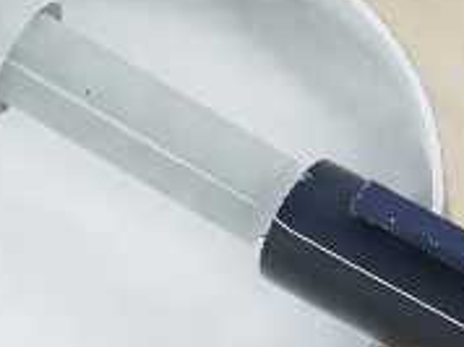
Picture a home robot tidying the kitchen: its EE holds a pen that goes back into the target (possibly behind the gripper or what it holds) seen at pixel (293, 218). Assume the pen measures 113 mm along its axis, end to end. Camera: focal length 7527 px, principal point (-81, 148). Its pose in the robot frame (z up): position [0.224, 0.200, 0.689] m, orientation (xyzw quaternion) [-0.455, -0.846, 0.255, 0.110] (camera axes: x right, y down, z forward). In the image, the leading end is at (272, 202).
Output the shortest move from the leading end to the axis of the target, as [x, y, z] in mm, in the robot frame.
[1.0, 0.0, 1.3]

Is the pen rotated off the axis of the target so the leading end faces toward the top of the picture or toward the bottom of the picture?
Down

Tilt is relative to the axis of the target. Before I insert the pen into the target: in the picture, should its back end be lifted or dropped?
Dropped

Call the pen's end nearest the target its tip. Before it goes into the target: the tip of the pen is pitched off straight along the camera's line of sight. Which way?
Away from the lens

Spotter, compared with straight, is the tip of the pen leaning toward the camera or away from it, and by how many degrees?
Away from the camera, 3.0°

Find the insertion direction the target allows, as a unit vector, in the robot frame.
[0.00, 1.00, 0.00]

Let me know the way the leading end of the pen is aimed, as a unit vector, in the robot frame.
[0.00, 1.00, -0.06]

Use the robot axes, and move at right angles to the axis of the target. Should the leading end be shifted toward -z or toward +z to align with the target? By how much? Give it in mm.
+z, 1 mm

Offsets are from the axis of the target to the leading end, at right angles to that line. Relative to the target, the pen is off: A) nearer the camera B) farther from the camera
B
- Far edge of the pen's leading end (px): (282, 208)
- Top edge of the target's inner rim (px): (321, 167)
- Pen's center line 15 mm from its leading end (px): (132, 121)
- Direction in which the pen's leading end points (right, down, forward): [0.83, 0.49, -0.28]
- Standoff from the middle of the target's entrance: 3 mm
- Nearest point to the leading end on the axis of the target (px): (266, 203)
